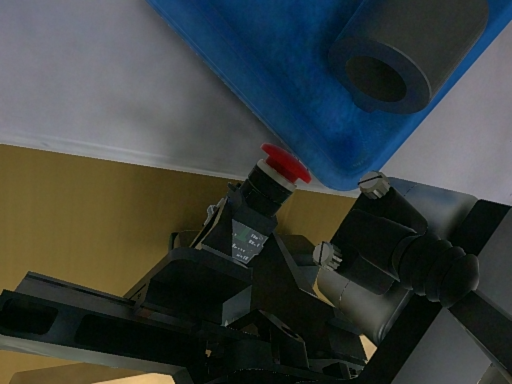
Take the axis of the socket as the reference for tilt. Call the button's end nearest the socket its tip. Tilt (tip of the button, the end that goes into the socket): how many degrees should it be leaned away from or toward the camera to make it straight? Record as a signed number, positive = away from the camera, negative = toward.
5°

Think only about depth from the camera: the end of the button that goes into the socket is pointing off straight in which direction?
Toward the camera

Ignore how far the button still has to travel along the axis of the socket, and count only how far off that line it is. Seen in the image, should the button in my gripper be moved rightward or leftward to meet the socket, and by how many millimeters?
Rightward, 14 mm

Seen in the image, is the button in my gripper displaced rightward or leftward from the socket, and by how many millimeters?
Leftward, 14 mm

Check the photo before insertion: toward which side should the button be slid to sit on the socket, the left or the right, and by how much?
The right, 14 mm

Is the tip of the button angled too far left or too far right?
Too far right

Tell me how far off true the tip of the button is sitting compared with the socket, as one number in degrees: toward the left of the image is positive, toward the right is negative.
-2°

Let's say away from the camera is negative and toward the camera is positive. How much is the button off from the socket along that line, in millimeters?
+6 mm

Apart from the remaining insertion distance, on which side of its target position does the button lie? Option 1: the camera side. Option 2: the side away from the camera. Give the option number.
1
